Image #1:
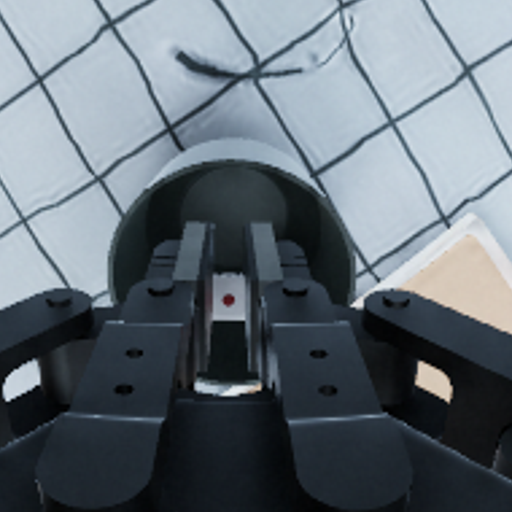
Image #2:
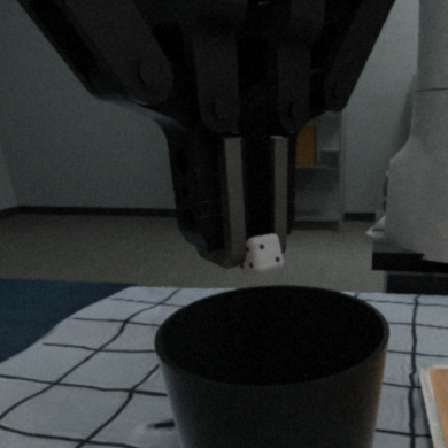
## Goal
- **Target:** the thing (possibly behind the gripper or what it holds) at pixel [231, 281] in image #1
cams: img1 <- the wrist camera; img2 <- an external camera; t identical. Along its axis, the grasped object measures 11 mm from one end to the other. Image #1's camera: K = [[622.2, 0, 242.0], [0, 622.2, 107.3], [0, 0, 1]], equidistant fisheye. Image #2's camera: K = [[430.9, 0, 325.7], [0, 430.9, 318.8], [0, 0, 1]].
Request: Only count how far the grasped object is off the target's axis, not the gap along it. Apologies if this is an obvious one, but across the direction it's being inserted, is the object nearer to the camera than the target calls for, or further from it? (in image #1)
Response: nearer

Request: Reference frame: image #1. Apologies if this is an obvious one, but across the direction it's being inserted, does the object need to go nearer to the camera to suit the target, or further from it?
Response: further

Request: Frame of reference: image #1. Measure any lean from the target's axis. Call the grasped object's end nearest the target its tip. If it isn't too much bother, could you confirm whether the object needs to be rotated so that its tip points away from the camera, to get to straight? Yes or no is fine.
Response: No
